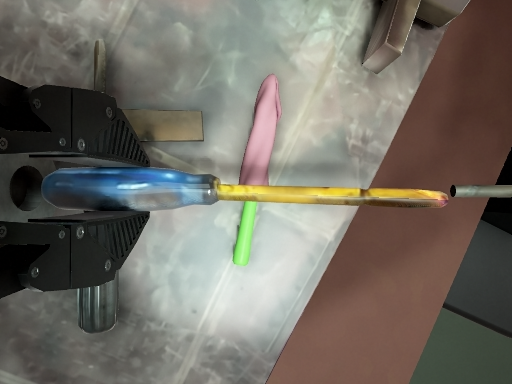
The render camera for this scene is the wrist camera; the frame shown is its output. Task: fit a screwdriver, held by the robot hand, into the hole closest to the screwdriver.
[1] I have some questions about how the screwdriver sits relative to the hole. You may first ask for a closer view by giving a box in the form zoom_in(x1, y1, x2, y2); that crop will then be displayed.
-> zoom_in(0, 60, 250, 310)
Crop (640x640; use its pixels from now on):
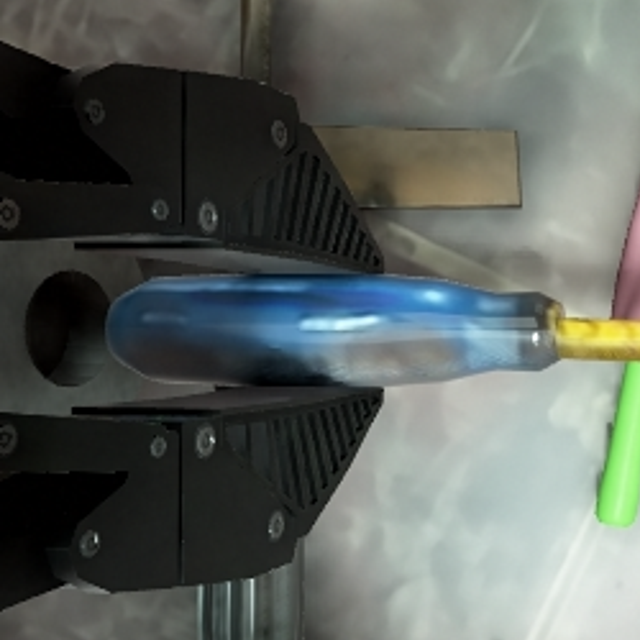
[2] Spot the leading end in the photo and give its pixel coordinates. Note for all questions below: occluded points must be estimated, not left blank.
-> (124, 329)
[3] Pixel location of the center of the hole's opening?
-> (72, 328)
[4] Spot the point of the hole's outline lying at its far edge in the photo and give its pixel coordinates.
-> (114, 329)
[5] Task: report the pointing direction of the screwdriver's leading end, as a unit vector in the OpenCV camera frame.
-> [-1.00, -0.02, 0.08]
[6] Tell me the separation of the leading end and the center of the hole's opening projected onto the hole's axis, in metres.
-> 0.0088 m
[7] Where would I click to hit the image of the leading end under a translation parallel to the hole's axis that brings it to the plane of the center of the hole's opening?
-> (87, 328)
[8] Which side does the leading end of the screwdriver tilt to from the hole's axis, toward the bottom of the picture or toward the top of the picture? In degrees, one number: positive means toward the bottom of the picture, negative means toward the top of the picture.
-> 0
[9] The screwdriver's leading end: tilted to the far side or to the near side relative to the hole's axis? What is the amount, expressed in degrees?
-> near side, 2 degrees
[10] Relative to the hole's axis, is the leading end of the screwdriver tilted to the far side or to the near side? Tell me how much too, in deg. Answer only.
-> near side, 2 degrees
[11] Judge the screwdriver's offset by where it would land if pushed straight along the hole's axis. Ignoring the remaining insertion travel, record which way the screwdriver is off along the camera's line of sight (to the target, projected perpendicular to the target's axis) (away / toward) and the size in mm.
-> Away, 4.3 mm
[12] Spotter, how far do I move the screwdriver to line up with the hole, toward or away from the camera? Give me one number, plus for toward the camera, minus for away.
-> +4.3 mm
